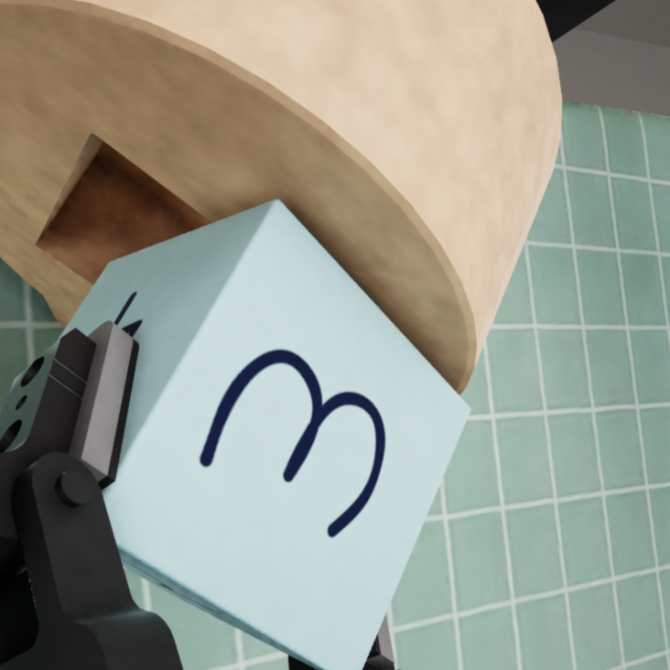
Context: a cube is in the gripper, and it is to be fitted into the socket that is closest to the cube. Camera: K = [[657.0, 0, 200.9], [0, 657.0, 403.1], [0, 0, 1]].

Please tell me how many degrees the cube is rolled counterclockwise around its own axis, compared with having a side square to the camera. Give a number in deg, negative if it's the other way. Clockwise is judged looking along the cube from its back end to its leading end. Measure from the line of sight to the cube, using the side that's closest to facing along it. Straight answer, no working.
-32
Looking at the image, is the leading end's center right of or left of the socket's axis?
right
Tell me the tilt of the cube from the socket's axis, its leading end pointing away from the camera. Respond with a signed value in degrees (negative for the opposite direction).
0
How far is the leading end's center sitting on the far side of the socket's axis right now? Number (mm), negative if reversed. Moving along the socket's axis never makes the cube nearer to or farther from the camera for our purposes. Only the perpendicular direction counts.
-12.6
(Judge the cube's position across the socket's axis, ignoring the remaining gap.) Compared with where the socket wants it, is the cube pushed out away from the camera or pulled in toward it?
Pulled in
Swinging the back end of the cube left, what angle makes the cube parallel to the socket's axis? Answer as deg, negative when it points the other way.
-1
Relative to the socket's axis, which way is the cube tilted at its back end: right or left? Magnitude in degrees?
left, 1°
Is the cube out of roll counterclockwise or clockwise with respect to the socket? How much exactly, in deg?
clockwise, 12°
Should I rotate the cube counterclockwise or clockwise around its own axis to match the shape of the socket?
counterclockwise
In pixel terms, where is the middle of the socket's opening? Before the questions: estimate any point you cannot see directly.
(171, 280)
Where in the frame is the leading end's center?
(276, 328)
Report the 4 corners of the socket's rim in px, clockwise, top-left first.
(91, 131), (349, 325), (220, 370), (35, 245)
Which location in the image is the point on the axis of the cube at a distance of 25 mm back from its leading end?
(229, 413)
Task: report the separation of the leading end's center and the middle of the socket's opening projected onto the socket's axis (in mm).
3.4 mm
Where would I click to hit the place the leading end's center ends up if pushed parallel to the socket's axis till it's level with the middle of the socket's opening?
(282, 317)
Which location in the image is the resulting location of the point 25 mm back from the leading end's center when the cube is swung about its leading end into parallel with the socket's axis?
(231, 415)
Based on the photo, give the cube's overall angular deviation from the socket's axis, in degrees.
1°
